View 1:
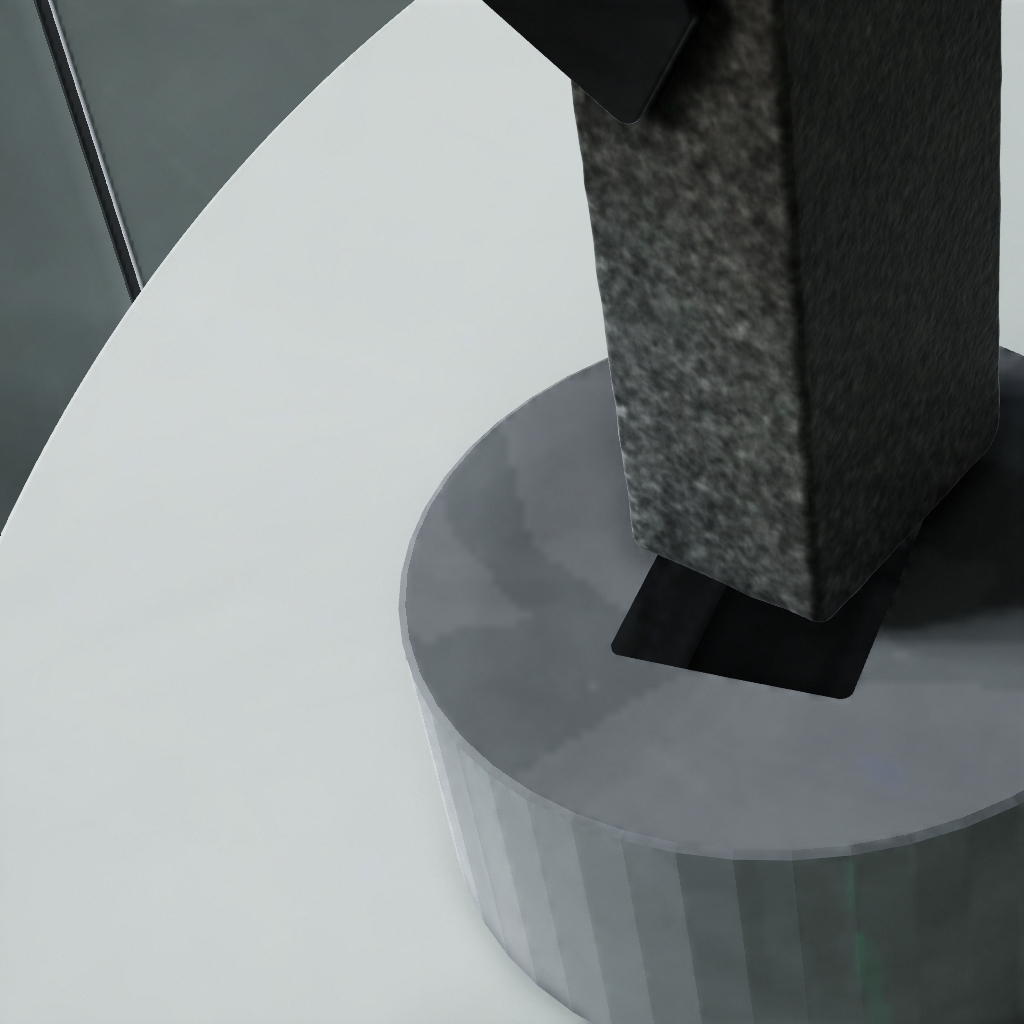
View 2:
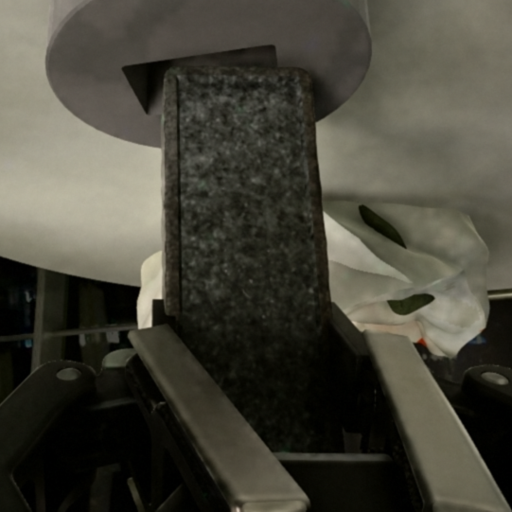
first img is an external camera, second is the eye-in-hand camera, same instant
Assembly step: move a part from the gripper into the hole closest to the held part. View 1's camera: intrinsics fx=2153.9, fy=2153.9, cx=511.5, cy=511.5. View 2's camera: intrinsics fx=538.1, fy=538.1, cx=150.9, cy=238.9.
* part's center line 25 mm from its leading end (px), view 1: (810, 361)
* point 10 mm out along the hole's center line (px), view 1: (779, 496)
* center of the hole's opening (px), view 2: (203, 83)
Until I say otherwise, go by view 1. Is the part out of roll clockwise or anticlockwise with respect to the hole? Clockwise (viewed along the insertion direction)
clockwise
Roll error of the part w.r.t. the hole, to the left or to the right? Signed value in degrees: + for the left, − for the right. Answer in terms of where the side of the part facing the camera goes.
16.0
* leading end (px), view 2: (230, 89)
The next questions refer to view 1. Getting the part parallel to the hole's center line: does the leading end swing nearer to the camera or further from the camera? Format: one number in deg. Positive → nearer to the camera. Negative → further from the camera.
-0.8
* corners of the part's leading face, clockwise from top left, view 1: (637, 553), (814, 382), (996, 446), (824, 633)
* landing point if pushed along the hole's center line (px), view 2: (229, 84)
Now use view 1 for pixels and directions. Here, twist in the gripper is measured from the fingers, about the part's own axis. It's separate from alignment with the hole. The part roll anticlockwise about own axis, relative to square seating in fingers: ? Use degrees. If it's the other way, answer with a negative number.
0.3
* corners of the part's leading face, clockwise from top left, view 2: (168, 63), (306, 64), (282, 112), (164, 111)
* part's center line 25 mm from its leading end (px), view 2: (233, 154)
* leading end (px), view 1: (819, 499)
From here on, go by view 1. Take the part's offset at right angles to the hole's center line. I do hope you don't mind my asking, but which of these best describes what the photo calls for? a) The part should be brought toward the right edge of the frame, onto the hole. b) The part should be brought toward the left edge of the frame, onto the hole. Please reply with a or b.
b
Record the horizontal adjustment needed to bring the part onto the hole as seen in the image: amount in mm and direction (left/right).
5.5 mm left
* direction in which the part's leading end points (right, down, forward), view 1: [0.14, 0.75, 0.64]
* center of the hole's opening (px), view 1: (784, 549)
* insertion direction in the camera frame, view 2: [0.02, -0.96, 0.28]
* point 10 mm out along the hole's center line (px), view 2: (204, 108)
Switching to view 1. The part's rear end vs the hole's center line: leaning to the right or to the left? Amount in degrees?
0.6° right
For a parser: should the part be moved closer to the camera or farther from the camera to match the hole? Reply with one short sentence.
It should be moved closer to the camera.
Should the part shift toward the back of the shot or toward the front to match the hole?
Toward the front
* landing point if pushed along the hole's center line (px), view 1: (820, 511)
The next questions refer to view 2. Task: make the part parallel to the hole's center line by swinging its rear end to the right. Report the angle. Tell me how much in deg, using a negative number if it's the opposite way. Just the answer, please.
-1.0
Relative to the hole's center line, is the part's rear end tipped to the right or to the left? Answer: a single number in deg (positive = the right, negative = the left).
1.0
